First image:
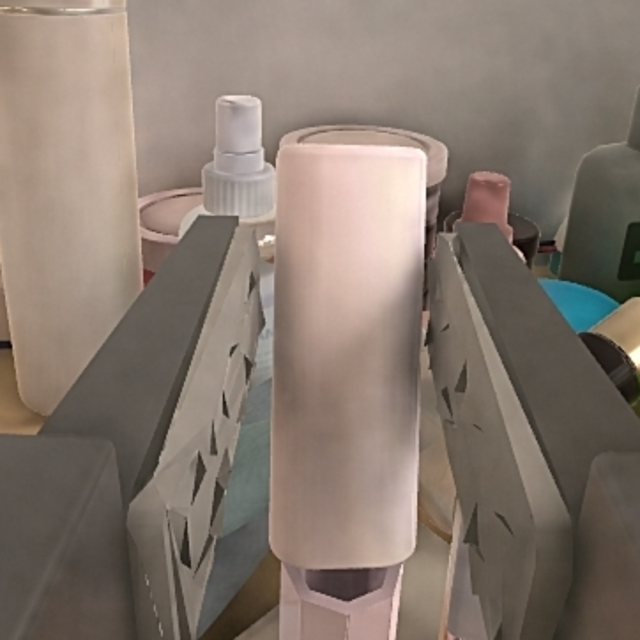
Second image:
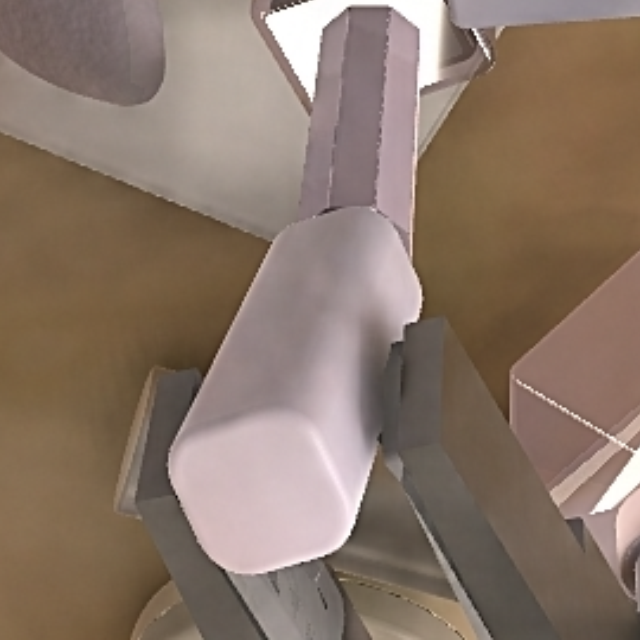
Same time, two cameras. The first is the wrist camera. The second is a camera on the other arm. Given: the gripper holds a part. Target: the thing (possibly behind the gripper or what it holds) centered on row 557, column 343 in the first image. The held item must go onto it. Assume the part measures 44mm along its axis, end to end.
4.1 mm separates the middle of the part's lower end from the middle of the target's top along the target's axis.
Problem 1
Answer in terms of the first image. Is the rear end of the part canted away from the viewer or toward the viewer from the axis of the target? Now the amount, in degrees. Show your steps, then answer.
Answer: If it were straight, the part would be seen about 44° from end-on
It's seen about 61° from end-on
Its rear end leans 61 - 44 = 17° away from the viewer, so its leading end points toward the viewer
Answer: 17° away
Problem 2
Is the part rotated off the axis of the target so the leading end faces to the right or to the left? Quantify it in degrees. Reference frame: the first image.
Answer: 2° right
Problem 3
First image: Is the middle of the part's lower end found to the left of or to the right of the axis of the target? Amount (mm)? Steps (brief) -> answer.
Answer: Leading end at [339, 528], target at [343, 557]
Gap along the axis ≈ 4.1 mm
Pushed straight on, it lands at [338, 555]
Its miss has a component of 4.9 px to the left
Scale that way ≈ 8.58 px/mm
Offset = 4.9 / 8.58 = 0.6 mm
Answer: 0.6 mm left
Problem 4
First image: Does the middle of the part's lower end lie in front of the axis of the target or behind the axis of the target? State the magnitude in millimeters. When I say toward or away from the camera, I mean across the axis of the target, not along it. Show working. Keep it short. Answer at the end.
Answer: The first image: leading end at [339, 528], target at [343, 557]
The second image: leading end at [346, 276], target at [353, 251]
Let g be the gap along the axis, d the offset away from the first image's camera, and s the offset to the right in the first image
s ≈ -0.6 mm
In the first image it looks 2.9 mm out along the axis: 0.67 g + 0.74 d = 2.9
In the second image it looks 2.8 mm out along the axis: 0.68 g - 0.68 d - 0.27 s = 2.8
Solving: g = 4.1 mm, d = 0.2 mm
Answer: 0.2 mm behind
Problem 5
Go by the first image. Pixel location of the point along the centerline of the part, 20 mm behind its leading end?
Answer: [344, 356]
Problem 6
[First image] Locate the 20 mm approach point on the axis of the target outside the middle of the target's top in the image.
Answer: [352, 414]
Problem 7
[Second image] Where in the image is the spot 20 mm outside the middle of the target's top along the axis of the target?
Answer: [341, 381]
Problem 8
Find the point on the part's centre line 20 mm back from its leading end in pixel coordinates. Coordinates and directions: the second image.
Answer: [310, 365]
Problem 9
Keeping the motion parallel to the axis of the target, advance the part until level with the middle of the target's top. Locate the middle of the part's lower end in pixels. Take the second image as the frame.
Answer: [348, 251]
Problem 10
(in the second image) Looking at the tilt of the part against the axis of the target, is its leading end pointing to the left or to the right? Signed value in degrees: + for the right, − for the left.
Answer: 8
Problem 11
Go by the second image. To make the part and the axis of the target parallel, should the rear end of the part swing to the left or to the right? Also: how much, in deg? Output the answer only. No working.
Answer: 8° right
